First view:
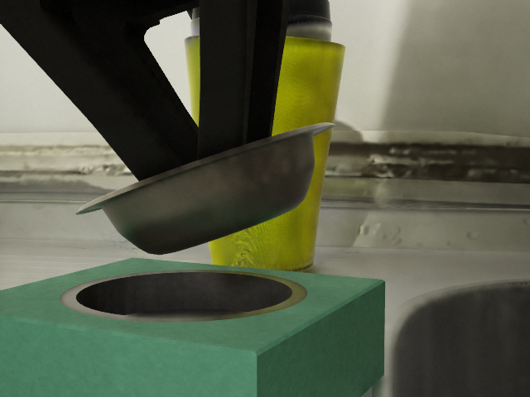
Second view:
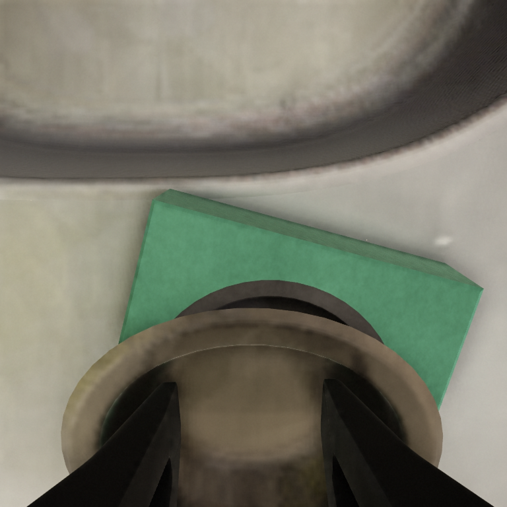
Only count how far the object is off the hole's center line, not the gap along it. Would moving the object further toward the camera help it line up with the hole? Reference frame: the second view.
No
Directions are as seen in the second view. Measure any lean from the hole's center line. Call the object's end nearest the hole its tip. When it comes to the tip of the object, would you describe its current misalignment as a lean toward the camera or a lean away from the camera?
Toward
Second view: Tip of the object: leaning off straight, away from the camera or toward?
Toward
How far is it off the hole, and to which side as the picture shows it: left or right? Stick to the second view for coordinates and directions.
3.7 mm to the left
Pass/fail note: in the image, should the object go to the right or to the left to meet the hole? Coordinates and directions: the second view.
To the right
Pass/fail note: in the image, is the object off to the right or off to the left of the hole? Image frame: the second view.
Off to the left
